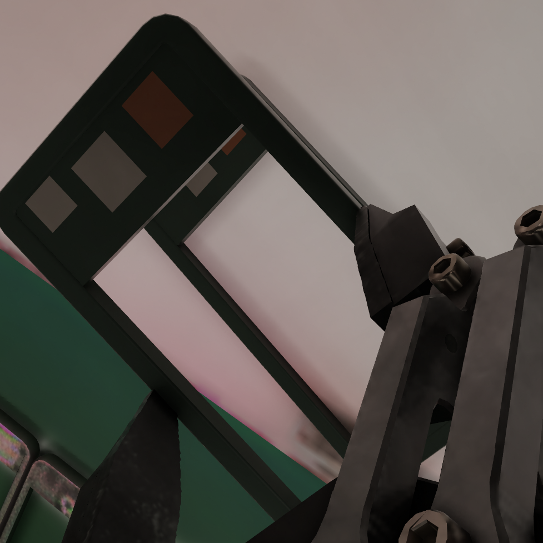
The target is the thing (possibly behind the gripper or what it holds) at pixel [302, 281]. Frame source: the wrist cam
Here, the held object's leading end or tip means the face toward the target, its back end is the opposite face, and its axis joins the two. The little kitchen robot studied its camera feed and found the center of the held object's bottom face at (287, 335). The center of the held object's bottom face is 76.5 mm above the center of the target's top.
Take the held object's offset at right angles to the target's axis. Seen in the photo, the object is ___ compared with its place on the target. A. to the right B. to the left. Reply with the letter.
A
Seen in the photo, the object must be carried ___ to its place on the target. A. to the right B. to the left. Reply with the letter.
B
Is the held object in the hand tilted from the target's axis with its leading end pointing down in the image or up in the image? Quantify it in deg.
Up, 3°
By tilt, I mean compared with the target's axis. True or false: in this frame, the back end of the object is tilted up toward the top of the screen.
False
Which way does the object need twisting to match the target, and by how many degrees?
Counterclockwise, 2°
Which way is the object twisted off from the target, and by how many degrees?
Clockwise, 2°
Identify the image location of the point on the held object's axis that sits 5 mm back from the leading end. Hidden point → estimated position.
(284, 341)
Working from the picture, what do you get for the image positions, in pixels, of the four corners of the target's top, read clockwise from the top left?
(229, 61), (533, 385), (374, 498), (115, 198)
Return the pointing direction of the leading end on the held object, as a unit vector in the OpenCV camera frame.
[0.20, -0.21, 0.96]
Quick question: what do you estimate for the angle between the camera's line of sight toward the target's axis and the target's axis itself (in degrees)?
20°
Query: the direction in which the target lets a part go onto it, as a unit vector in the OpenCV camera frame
[0.36, -0.14, 0.92]
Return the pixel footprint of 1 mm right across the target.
2.4
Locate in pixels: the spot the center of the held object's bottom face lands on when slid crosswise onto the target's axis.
(222, 330)
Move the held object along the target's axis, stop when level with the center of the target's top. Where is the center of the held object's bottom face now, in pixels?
(350, 283)
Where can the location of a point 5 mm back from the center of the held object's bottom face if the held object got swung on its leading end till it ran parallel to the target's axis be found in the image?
(281, 340)
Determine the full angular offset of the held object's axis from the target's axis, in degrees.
10°
